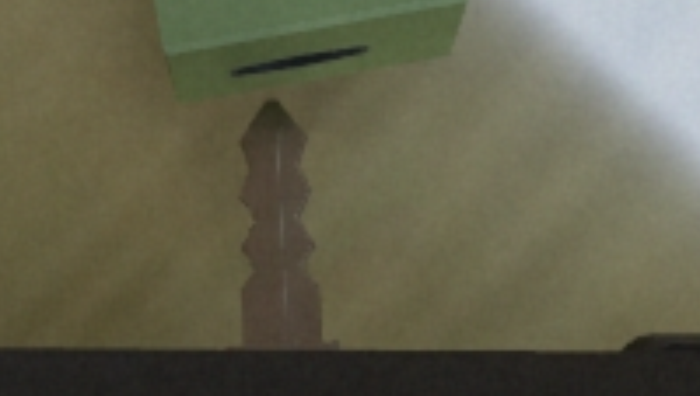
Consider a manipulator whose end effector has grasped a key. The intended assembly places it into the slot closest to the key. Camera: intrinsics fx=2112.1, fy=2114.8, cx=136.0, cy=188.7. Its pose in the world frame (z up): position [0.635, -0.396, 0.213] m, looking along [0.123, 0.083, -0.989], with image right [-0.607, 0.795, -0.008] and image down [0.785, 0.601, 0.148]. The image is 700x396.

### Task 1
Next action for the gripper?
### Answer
Tilt the key's back end 7° right and 7° away from the camera, pivoting on its leading end. Move the key 3 mm right. Then guide it straight in.
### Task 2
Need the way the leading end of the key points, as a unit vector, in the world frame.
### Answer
[-0.70, -0.57, -0.42]
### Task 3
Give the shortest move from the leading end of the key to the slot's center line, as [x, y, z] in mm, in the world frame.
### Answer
[-1.8, 1.7, 0.0]
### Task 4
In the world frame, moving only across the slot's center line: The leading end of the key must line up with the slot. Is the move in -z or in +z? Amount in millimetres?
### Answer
0 mm
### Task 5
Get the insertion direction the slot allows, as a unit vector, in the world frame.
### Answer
[-0.64, -0.70, -0.32]
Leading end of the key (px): [271, 101]
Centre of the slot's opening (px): [299, 61]
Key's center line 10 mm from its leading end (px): [277, 234]
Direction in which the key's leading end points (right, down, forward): [-0.03, -0.96, 0.28]
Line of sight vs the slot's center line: 77°
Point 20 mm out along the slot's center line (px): [349, 331]
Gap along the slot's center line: 3 mm
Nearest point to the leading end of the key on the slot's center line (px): [305, 95]
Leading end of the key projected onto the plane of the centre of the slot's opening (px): [265, 67]
